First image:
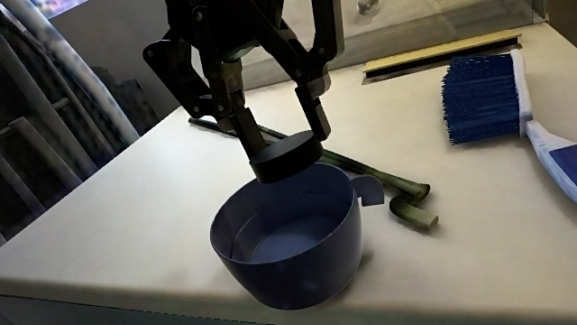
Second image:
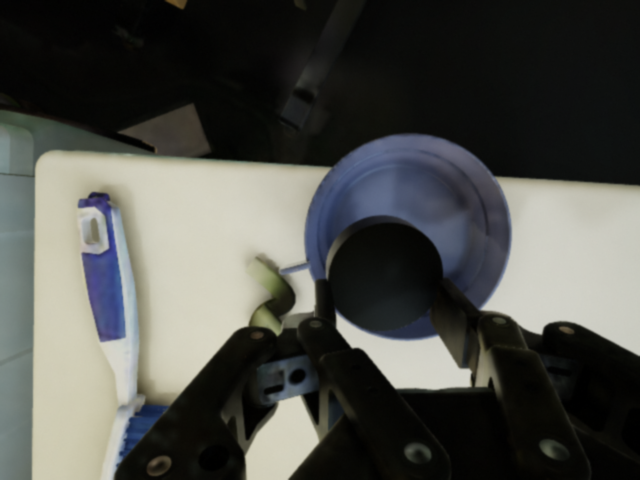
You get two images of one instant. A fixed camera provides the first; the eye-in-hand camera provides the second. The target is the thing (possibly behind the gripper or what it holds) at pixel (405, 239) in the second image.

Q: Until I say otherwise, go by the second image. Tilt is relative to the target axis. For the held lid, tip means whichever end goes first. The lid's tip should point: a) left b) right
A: b

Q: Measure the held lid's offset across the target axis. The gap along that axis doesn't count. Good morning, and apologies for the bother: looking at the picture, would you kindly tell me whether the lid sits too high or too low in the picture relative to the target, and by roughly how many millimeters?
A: Too low, by 10.4 mm

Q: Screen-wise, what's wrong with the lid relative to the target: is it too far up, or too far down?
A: It's too far down on the screen.

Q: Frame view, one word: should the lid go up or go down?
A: up

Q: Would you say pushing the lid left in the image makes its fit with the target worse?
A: Yes

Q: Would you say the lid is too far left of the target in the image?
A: Yes

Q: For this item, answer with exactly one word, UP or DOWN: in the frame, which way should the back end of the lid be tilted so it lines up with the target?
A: UP

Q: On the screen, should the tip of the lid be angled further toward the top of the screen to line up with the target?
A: No
